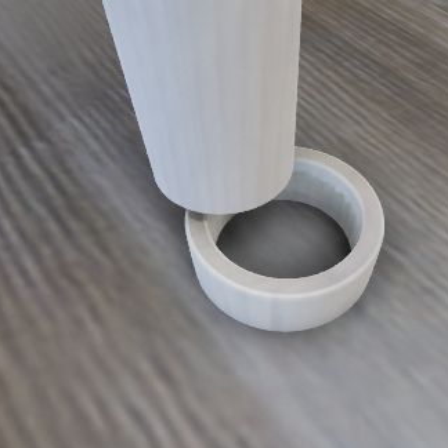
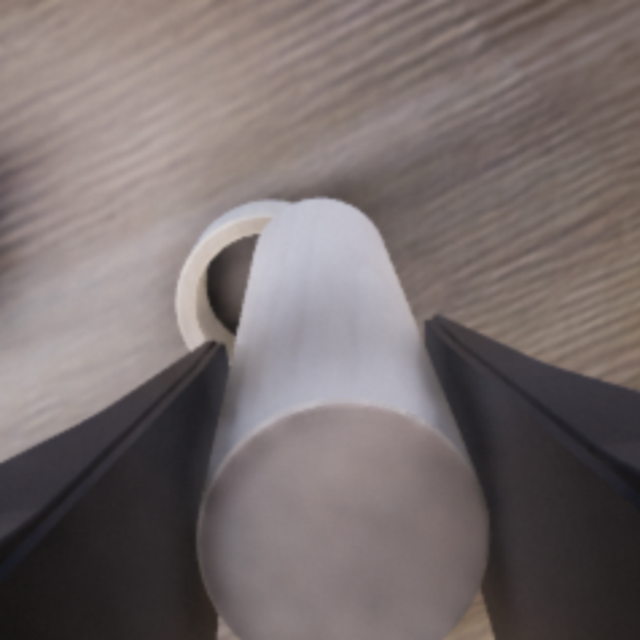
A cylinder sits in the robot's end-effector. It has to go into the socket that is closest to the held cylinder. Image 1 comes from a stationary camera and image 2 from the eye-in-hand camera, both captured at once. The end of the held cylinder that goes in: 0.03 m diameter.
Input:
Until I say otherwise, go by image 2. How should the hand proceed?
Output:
Shift the cylinder 11.2 mm left and 12.1 mm farther from the camera. Then push it straight in.
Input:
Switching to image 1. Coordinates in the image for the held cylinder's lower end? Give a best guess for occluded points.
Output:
(224, 162)
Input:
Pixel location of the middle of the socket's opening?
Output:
(284, 210)
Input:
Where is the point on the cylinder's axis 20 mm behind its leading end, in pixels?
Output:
(214, 78)
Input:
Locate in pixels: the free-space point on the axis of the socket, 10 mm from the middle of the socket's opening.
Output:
(286, 177)
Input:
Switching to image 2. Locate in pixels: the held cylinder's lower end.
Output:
(320, 263)
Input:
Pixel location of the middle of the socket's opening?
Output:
(265, 304)
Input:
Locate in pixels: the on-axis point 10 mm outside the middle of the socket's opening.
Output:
(262, 320)
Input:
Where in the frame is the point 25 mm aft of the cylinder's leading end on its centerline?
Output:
(323, 304)
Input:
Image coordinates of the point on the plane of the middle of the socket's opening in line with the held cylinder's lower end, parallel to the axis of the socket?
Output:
(320, 258)
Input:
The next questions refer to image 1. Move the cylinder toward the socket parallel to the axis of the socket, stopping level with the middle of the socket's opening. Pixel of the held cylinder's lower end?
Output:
(225, 176)
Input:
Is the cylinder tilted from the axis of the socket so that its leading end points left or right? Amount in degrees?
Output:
0 degrees
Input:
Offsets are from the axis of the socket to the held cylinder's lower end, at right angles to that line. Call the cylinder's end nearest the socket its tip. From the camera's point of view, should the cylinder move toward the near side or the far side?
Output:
Toward the near side.
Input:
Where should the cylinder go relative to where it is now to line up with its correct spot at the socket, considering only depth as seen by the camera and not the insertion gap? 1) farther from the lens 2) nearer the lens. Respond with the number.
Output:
2
